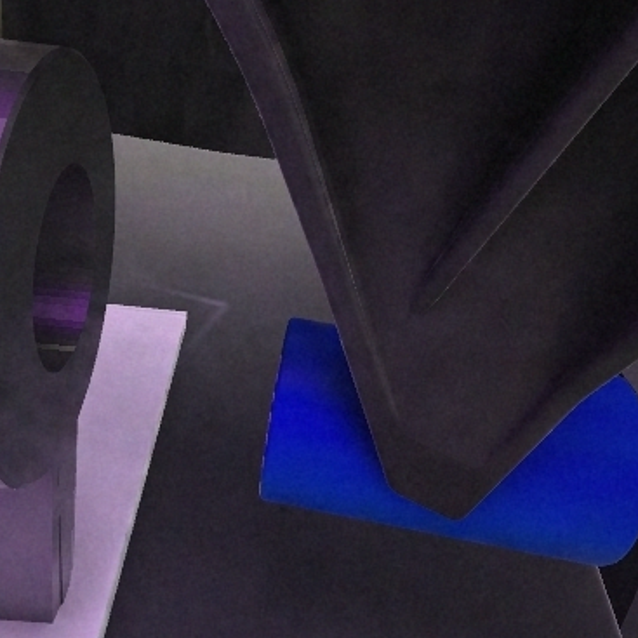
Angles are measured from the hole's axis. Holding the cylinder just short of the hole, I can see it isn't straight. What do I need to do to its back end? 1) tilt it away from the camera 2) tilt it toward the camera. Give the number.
1
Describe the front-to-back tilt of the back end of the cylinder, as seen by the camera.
Leaning toward the camera
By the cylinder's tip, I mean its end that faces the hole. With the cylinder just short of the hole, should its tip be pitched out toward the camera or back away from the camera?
Out toward the camera
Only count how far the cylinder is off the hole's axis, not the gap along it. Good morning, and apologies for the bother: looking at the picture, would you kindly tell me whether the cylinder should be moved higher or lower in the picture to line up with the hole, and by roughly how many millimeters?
Higher, by 19.9 mm
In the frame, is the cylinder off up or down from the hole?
down
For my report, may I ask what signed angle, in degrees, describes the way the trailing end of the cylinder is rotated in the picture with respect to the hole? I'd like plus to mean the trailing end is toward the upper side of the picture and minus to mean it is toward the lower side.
-4°
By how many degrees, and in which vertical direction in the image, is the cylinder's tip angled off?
4° up
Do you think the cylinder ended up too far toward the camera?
No
